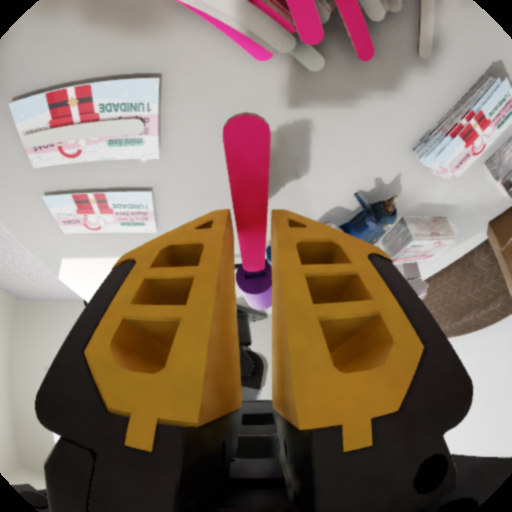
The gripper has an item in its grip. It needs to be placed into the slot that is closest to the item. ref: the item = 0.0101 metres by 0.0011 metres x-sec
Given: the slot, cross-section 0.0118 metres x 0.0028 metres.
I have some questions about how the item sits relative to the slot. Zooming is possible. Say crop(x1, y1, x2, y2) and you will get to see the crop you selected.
crop(200, 210, 300, 310)
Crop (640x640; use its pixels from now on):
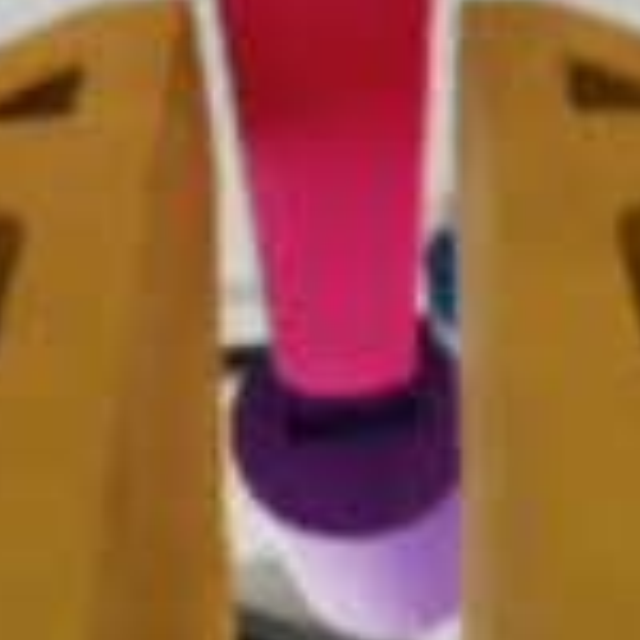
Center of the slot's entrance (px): [350, 420]
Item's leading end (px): [346, 389]
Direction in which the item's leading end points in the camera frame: [0.01, 0.43, 0.90]
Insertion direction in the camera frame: [0.11, 0.44, 0.89]
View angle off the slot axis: 22 degrees
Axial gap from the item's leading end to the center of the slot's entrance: 11 mm
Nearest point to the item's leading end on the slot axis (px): [334, 369]
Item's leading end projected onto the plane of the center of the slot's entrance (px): [361, 438]
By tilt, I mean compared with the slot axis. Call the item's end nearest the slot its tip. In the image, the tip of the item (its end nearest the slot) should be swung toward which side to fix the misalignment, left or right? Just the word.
right
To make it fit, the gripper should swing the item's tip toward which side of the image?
Right
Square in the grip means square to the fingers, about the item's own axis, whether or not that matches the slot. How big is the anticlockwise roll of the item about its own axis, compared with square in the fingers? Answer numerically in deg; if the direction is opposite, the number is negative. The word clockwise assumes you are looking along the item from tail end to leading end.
1
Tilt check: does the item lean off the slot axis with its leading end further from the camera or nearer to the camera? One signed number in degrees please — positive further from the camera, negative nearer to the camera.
2
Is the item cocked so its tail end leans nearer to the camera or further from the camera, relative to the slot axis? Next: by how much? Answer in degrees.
2 degrees nearer
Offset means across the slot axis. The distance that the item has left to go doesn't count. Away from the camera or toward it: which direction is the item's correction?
Away from the camera.
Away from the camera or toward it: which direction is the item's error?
Toward the camera.
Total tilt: 5 degrees
